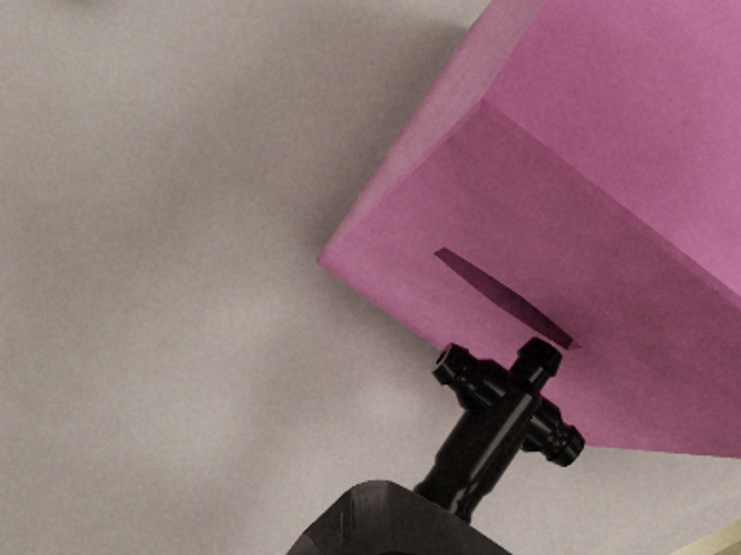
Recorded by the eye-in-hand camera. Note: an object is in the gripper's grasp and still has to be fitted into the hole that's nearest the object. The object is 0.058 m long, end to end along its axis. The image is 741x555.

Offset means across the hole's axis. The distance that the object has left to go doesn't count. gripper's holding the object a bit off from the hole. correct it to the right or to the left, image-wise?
to the left
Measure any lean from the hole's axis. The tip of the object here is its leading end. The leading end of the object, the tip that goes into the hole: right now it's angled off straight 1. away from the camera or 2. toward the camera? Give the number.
2
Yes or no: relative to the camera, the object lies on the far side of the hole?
No
